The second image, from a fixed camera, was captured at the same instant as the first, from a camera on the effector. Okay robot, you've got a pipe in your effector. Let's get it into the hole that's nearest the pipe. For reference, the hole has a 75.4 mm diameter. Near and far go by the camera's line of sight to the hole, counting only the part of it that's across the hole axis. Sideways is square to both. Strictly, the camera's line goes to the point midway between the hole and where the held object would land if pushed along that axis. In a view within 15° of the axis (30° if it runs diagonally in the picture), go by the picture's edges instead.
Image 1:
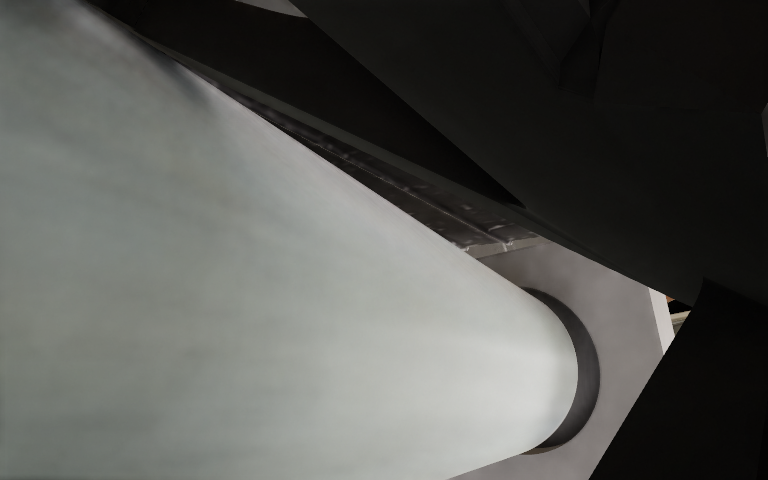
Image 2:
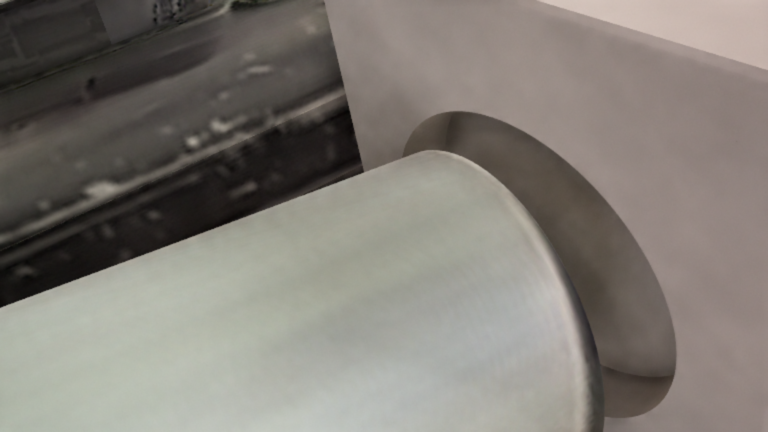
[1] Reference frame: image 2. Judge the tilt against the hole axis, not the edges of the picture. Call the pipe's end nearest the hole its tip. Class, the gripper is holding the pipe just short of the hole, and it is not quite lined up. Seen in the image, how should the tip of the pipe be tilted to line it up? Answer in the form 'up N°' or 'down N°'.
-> up 11°
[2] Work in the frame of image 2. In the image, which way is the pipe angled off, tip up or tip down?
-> Tip down
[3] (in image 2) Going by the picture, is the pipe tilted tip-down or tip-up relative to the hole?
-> tip-down
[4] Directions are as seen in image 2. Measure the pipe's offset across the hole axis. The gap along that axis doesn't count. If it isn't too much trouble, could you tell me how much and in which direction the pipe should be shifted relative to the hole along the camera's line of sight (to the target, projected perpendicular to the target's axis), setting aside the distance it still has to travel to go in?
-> 6 mm toward the camera
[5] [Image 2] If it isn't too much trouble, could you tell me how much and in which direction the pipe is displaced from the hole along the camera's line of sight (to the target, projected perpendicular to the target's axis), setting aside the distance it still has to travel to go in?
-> 6 mm away from the camera
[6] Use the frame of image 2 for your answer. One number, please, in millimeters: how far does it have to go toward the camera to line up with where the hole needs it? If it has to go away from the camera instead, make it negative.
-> +6 mm
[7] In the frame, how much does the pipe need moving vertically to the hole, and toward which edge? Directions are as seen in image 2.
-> 2 mm, toward the top edge
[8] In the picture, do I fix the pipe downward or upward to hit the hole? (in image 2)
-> Fix it upward in the picture.
